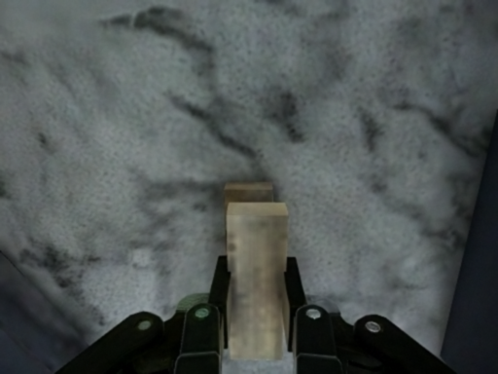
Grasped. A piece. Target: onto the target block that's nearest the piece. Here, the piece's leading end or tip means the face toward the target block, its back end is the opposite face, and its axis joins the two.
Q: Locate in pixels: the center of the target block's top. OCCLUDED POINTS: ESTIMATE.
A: (249, 256)

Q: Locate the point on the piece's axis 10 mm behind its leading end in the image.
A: (256, 287)

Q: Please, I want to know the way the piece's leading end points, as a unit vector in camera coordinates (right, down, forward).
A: [0.01, -0.32, 0.95]

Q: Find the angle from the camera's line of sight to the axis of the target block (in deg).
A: 27.8°

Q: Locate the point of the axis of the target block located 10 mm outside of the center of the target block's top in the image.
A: (249, 265)

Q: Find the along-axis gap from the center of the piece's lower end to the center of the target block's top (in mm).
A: 19.6 mm

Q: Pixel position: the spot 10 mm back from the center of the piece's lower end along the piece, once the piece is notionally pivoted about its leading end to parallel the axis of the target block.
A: (256, 286)

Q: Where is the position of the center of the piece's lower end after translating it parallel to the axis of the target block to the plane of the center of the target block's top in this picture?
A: (256, 255)

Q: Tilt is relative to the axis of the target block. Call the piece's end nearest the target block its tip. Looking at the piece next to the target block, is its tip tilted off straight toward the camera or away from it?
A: Its tip is tilted off toward the camera.

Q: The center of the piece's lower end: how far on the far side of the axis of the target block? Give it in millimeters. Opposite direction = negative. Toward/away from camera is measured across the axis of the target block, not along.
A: -0.6

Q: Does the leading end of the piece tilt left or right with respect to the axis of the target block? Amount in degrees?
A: 0.0°

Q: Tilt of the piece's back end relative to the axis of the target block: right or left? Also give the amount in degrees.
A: 0.0°

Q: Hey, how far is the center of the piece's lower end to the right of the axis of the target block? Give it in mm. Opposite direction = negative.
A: +3.6

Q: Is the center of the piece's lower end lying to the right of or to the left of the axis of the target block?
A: right

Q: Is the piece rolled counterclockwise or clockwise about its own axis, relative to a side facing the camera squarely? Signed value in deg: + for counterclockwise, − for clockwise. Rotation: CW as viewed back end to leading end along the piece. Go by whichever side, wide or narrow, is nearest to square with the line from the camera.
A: -1.2
